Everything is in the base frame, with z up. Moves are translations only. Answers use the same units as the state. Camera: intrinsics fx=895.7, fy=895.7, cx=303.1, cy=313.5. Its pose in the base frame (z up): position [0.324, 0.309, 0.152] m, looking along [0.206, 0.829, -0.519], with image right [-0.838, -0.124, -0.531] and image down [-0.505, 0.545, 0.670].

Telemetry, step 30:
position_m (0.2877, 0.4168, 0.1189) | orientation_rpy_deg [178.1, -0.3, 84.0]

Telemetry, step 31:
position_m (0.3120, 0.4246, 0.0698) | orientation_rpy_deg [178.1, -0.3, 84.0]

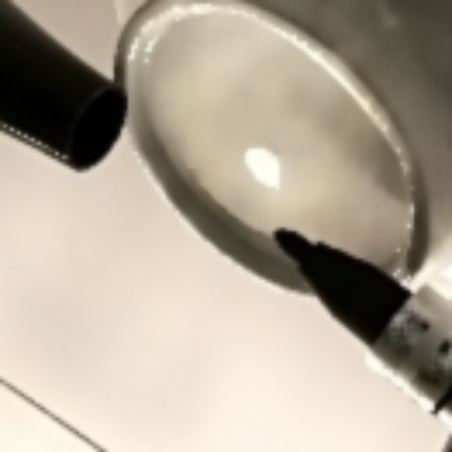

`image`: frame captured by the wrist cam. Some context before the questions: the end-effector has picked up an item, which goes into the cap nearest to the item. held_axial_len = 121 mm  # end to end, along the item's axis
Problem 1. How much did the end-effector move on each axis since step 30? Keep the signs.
(0.0243, 0.0078, -0.0491)
